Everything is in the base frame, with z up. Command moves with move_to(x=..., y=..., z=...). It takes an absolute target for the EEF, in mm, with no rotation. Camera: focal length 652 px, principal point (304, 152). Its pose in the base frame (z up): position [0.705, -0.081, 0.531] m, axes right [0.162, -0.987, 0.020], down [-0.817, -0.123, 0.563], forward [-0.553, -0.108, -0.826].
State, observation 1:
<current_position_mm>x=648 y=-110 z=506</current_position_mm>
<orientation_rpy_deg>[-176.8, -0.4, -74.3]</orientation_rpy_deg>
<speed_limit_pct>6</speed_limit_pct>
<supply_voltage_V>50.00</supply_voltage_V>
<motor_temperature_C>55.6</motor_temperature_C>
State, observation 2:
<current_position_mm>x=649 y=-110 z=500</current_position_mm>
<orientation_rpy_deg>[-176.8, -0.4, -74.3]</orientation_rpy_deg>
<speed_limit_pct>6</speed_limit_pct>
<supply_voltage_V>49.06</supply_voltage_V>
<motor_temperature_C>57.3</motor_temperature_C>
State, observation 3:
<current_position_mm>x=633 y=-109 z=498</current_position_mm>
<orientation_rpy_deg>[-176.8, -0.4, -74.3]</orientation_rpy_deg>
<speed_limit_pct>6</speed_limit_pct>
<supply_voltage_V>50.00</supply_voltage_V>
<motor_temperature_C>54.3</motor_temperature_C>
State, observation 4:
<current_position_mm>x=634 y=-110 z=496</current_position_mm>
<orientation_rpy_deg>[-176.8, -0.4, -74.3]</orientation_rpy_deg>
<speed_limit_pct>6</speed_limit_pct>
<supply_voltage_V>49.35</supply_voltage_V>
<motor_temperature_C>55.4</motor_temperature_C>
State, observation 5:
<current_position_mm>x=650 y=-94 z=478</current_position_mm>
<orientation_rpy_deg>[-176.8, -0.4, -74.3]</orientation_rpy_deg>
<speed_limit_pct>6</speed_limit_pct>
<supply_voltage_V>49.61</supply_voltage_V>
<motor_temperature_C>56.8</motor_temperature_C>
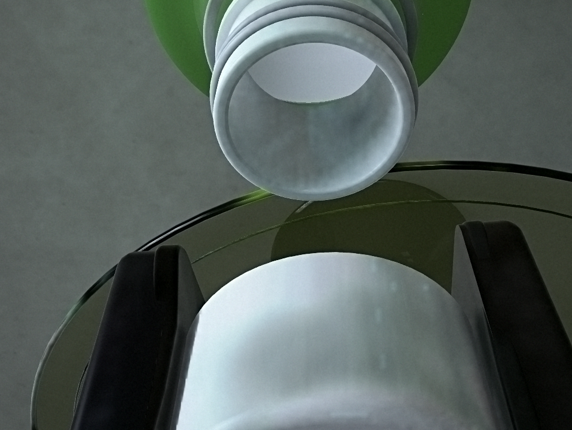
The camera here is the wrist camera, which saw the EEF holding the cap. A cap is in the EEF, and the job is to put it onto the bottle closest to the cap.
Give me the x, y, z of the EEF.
x=650 y=-94 z=478
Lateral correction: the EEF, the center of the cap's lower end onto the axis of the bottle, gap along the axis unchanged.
move_to(x=662, y=-91, z=478)
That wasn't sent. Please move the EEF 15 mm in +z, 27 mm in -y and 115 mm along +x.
move_to(x=765, y=-121, z=493)
